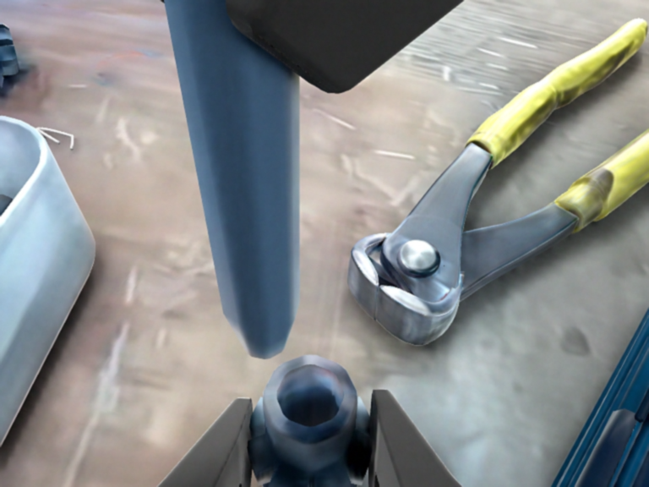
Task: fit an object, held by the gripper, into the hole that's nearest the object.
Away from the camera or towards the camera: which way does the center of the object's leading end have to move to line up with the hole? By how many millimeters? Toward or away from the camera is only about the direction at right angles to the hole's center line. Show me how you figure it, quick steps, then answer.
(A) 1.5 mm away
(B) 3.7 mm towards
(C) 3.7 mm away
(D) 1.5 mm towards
Leading end at (264, 338), hole at (310, 394)
Gap along the axis ≈ 11.7 mm
Pushed straight in, it lands at (268, 376)
Its miss has a component of 21.4 px away from the camera
Scale that way ≈ 5.76 px/mm
Offset = 21.4 / 5.76 = 3.7 mm
=> B
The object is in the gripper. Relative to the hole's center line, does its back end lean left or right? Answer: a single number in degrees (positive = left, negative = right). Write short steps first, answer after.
Leading end at (264, 338)
30 mm back along its center line: (250, 194)
If it were straight, that would be at (249, 196)
The difference has a component of 1.0 px right
At about 9.28 px/mm, that's 1.0 / 9.28 = 0.1 mm
Its back end leans asin(0.1 / 30) = 0° that way
=> 0
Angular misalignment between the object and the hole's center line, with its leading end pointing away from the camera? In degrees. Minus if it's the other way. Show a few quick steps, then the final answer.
If it were straight, the object would be seen about 31° from end-on
It's seen about 31° from end-on
Its back end leans 31 - 31 = 0°
=> 0
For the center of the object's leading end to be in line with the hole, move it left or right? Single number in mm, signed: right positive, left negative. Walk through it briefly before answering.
Leading end at (264, 338), hole at (310, 394)
Gap along the axis ≈ 11.7 mm
Pushed straight in, it lands at (268, 376)
Its miss has a component of 40.9 px left
Scale that way ≈ 6.27 px/mm
Offset = 40.9 / 6.27 = 6.5 mm
=> 6.5
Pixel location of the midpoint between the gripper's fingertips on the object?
(225, 29)
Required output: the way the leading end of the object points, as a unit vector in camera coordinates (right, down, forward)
[-0.02, 0.64, 0.77]
